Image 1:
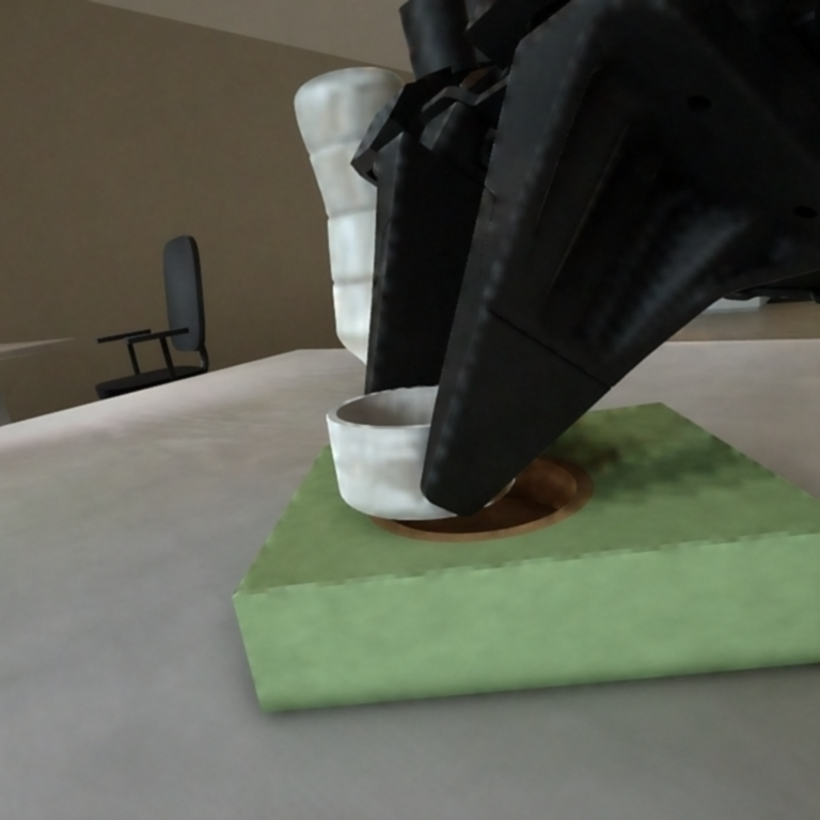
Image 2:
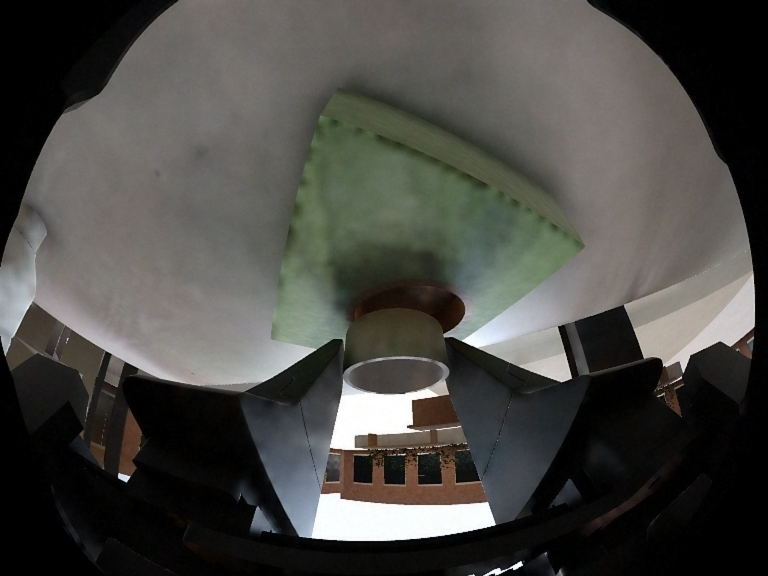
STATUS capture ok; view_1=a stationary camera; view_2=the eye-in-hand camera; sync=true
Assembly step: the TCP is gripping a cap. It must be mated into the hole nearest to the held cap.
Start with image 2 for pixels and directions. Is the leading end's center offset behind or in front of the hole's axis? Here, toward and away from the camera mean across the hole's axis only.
Behind
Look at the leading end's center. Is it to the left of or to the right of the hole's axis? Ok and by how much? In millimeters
6.3 mm left
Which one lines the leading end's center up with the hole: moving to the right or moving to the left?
Right
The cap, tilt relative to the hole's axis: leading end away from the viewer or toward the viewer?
Away
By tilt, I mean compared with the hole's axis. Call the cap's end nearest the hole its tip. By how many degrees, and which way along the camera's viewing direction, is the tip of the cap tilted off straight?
3° away from the camera
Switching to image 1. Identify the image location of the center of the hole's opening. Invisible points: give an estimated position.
(476, 489)
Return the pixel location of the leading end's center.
(427, 488)
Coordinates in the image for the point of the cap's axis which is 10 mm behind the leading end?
(423, 445)
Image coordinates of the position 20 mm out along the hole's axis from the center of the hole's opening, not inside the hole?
(465, 401)
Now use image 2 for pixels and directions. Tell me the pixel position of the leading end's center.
(394, 333)
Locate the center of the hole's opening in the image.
(410, 319)
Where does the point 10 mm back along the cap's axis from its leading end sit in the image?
(395, 355)
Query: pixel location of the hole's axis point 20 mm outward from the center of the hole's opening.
(413, 370)
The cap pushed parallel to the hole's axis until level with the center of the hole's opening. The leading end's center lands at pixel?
(394, 330)
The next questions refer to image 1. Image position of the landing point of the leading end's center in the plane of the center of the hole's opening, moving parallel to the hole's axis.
(428, 492)
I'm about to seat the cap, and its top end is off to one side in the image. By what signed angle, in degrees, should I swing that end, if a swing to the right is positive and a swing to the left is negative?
-3°
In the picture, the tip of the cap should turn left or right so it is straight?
right
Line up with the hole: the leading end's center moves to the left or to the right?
Right
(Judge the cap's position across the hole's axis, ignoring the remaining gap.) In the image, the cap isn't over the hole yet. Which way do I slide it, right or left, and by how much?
Right, 10.7 mm
